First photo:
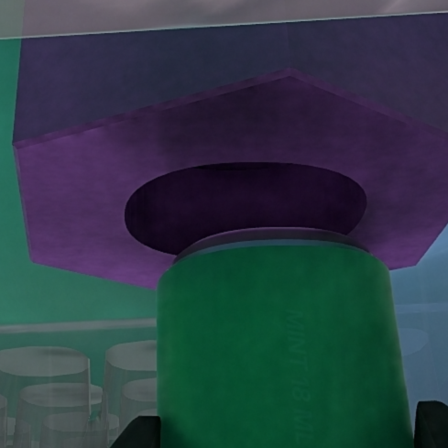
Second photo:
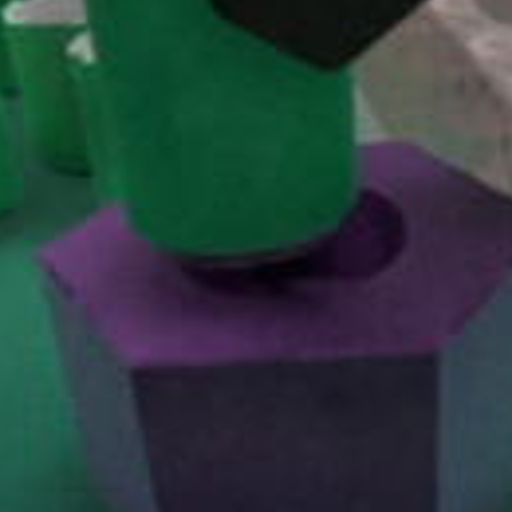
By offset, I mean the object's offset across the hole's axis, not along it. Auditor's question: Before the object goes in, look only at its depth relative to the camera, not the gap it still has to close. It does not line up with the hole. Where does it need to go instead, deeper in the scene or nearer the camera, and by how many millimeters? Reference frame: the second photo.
Deeper in the scene, 3.4 mm
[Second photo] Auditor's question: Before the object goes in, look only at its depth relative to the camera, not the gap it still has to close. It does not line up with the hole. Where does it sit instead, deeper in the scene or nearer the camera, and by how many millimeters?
Nearer the camera, 3.4 mm
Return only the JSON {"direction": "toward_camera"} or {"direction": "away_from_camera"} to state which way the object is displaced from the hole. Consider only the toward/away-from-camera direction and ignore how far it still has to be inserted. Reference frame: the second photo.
{"direction": "toward_camera"}
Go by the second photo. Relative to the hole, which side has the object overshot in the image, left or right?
Left
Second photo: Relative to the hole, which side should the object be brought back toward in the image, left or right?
Right
